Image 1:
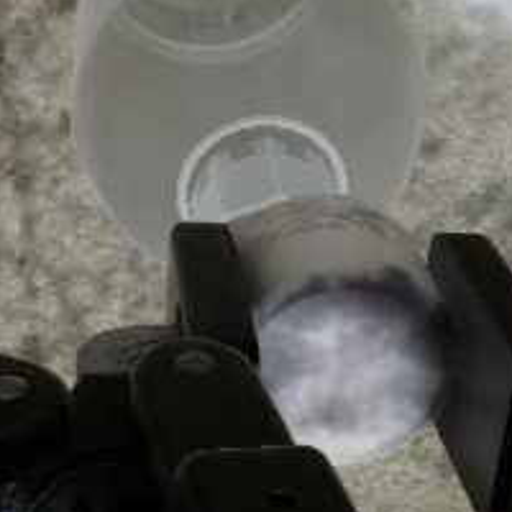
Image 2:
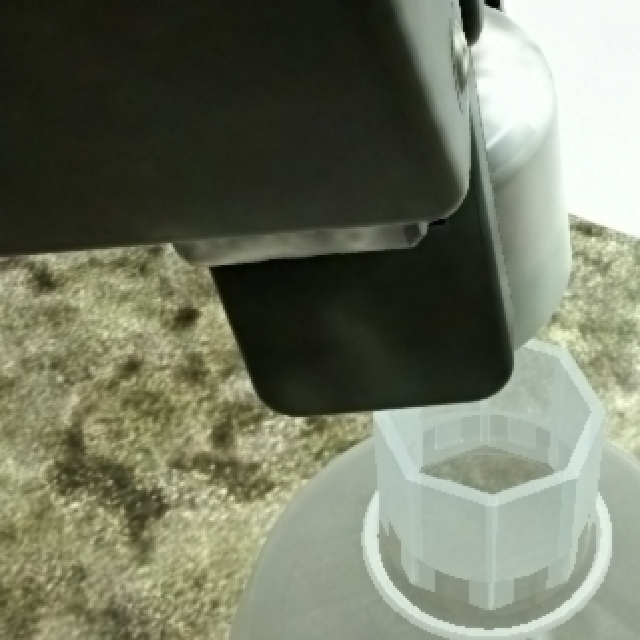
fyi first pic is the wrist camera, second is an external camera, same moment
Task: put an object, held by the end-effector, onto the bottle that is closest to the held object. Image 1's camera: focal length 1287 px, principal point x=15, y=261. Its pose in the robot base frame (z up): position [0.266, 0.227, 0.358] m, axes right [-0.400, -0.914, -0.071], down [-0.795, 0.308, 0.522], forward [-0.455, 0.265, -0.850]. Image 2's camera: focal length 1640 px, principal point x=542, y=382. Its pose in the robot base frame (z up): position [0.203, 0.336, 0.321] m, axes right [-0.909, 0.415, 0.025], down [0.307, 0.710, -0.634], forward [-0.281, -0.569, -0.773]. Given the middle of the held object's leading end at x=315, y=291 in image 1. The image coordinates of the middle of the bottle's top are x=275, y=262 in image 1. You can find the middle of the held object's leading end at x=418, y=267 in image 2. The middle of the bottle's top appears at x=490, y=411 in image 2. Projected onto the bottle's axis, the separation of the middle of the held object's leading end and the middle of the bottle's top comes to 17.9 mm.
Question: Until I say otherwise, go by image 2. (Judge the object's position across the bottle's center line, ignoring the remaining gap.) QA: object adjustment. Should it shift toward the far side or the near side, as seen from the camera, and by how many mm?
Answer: Near side, 3.1 mm
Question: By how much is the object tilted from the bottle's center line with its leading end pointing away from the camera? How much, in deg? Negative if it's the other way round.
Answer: -1
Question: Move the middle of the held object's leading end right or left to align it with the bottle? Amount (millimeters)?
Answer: Right, 6.6 mm
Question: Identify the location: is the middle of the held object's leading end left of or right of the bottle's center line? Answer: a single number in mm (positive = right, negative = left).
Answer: -6.6
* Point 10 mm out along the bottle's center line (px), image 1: x=282, y=299
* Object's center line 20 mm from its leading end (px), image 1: x=340, y=366
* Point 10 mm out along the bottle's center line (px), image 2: x=490, y=346
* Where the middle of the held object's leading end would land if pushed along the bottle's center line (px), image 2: x=424, y=389
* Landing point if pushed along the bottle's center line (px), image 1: x=299, y=224
